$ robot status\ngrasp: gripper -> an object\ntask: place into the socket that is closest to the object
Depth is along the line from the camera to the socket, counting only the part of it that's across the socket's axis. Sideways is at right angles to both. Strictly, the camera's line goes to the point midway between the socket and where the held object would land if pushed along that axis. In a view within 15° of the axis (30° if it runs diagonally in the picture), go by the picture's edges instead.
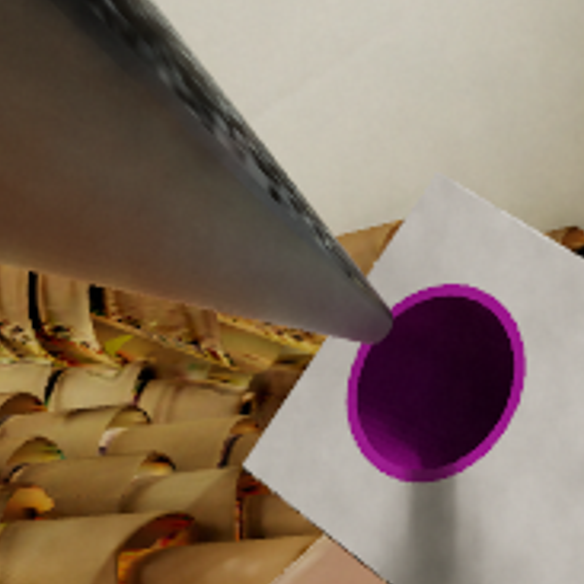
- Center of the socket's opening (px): (434, 381)
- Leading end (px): (385, 330)
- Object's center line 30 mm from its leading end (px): (163, 190)
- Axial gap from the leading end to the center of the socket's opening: 8.8 mm
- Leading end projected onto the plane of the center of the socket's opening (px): (438, 360)
